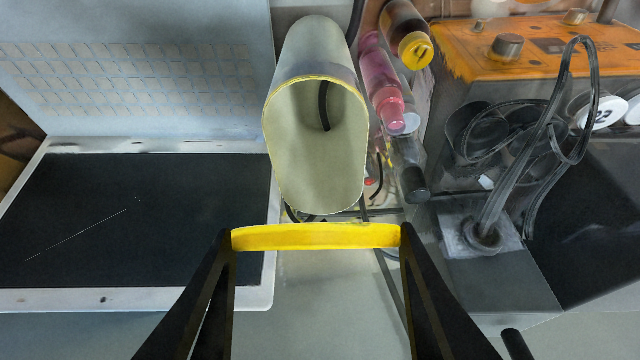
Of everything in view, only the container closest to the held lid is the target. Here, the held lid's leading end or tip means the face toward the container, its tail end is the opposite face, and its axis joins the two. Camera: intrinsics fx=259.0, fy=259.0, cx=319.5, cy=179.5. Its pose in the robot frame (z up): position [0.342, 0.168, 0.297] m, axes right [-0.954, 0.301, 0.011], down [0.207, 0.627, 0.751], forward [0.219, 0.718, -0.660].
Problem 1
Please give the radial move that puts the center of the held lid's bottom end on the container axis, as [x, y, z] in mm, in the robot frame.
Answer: [1.8, 4.2, 0.0]

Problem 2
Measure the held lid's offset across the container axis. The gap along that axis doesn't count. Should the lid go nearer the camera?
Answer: No

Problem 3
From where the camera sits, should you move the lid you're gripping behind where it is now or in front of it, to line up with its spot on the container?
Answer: Behind

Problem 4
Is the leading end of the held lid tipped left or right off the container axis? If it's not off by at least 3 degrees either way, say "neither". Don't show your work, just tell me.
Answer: neither

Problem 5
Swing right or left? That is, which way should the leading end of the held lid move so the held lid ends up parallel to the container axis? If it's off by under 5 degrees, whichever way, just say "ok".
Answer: ok

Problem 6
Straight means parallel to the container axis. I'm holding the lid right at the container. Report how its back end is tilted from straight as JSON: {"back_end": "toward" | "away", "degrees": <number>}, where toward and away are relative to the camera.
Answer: {"back_end": "away", "degrees": 26}
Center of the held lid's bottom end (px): [320, 232]
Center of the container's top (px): [318, 164]
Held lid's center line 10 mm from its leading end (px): [320, 247]
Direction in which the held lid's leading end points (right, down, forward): [-0.02, -0.97, 0.26]
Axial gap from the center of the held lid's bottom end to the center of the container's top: 71 mm
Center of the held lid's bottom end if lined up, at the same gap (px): [319, 235]
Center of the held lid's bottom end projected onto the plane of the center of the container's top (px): [319, 160]
